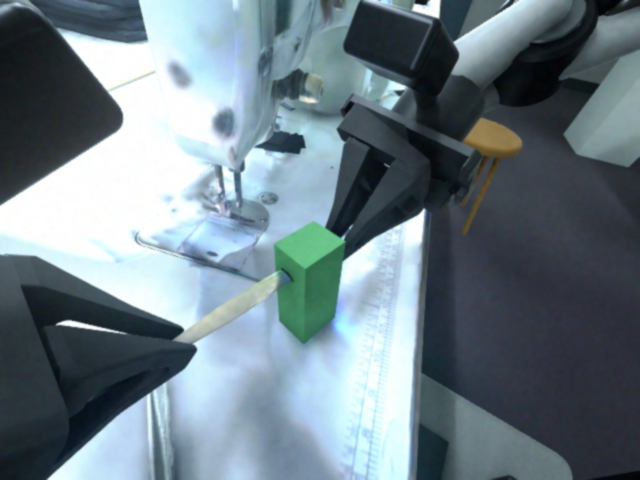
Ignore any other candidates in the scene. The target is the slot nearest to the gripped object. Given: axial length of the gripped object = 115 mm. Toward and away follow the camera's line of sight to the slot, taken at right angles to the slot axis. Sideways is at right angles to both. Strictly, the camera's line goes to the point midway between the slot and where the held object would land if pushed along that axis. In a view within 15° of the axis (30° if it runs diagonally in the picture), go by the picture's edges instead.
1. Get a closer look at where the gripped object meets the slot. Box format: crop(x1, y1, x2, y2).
crop(230, 240, 330, 340)
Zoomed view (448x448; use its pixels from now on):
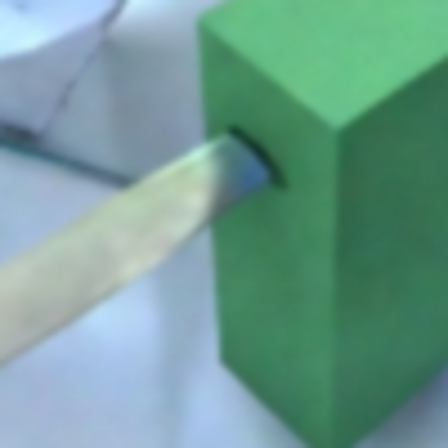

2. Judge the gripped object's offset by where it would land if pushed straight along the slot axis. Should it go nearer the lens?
No

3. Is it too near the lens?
Yes

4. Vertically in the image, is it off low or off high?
High

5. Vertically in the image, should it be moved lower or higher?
Lower
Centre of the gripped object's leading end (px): [247, 156]
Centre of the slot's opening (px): [258, 158]
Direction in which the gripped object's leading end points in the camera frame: [0.71, -0.44, 0.55]
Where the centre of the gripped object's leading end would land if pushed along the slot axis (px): [261, 146]
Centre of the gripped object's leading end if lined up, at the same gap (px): [243, 167]
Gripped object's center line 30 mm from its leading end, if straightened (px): [71, 272]
